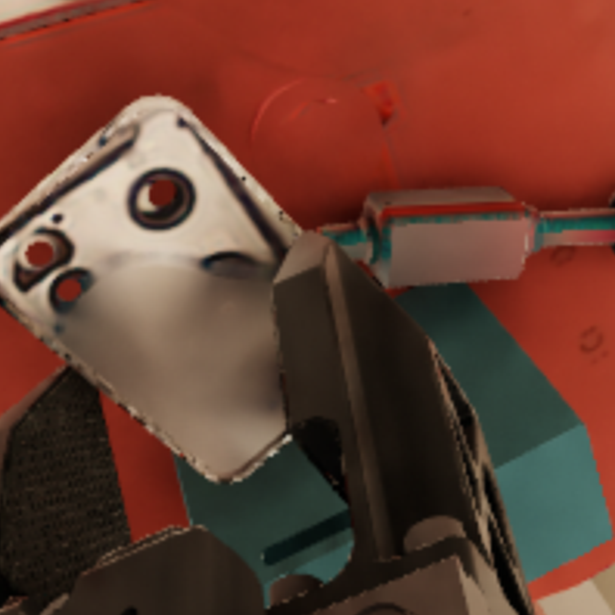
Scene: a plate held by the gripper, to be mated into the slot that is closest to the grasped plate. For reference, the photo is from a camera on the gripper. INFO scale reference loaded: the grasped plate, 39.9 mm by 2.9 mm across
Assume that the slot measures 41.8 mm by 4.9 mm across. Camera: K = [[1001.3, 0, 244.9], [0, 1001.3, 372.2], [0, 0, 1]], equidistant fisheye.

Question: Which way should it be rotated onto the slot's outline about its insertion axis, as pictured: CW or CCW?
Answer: CW

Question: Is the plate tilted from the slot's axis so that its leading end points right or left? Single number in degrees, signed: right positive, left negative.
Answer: 14

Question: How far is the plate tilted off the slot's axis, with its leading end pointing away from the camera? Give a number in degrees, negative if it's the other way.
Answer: 3

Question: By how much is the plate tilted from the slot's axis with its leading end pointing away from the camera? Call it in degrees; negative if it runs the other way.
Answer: 3

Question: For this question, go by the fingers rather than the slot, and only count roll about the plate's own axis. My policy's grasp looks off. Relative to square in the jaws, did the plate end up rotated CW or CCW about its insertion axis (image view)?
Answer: CCW
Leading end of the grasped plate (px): (311, 417)
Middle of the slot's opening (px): (363, 510)
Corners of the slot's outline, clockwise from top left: (260, 551), (458, 452), (468, 467), (266, 568)
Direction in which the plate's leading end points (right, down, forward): [0.60, 0.57, 0.57]
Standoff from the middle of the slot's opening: 25 mm
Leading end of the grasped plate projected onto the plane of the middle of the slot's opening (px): (360, 510)
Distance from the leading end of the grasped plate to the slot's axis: 1 mm
